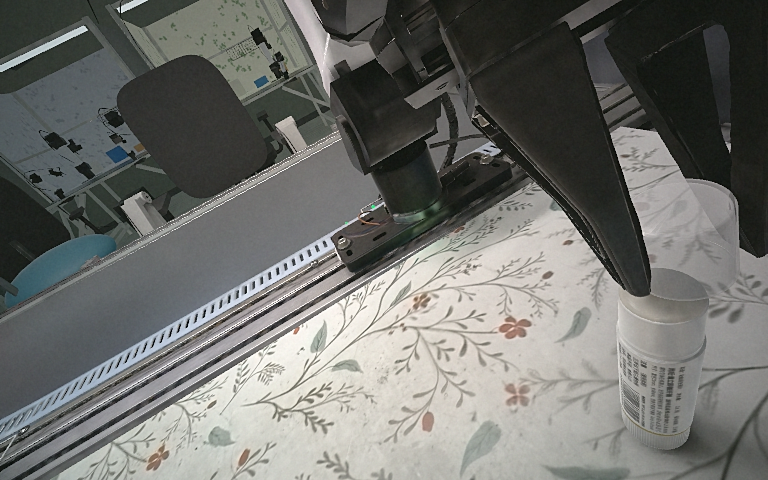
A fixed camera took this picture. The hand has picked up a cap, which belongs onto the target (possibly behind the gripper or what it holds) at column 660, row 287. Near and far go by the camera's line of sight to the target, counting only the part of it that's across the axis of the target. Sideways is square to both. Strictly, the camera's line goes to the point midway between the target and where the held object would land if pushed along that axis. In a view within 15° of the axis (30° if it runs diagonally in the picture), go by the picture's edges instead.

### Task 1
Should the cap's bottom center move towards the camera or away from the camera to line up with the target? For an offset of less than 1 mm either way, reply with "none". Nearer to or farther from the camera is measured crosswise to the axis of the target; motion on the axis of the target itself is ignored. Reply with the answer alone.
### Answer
Towards

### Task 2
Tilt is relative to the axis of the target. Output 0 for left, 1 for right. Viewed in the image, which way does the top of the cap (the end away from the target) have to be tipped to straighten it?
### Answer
1

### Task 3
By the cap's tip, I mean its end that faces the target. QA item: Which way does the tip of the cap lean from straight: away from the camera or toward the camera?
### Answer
The tip leans 5° away from the camera.

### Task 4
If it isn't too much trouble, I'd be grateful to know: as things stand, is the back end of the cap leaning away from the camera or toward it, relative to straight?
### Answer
Toward

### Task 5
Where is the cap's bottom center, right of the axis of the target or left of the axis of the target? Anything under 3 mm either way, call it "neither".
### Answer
Right
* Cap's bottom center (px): (679, 267)
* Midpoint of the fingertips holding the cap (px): (689, 263)
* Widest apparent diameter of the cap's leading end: 111 px
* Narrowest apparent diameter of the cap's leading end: 64 px
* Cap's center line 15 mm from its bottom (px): (675, 233)
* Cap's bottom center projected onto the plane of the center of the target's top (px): (678, 281)
